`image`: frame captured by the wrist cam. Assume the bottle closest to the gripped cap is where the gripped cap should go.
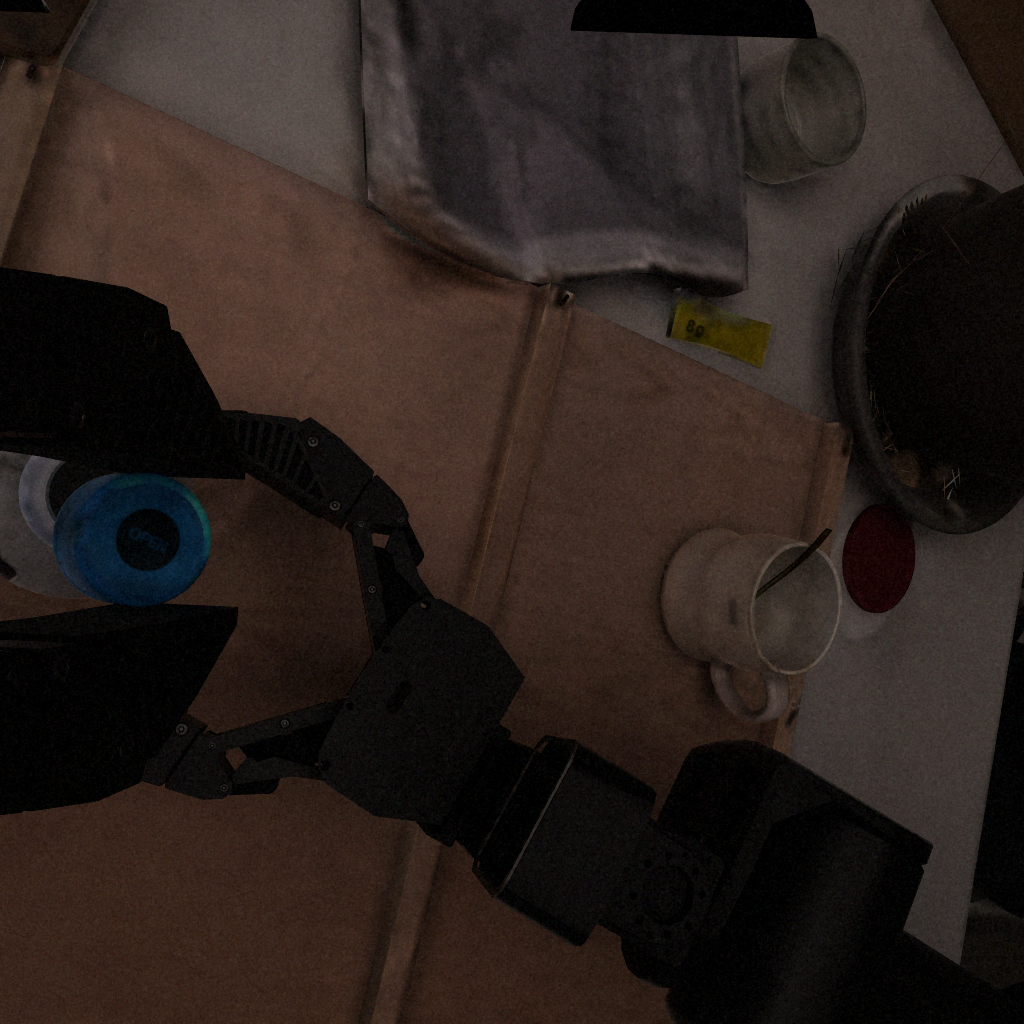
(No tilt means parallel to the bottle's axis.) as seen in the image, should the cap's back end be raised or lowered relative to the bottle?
it should be lowered.
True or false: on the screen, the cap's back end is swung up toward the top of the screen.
True
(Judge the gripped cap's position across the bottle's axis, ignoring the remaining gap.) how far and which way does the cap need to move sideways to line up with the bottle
4.0 mm left
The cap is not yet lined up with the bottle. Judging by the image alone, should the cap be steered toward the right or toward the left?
Toward the left
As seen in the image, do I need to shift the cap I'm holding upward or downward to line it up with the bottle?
upward
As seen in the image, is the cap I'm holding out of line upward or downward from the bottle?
downward
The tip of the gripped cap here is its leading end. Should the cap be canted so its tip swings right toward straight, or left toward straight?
Right
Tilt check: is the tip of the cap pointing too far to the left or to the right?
left
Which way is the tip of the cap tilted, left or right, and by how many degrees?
Left, 11 degrees
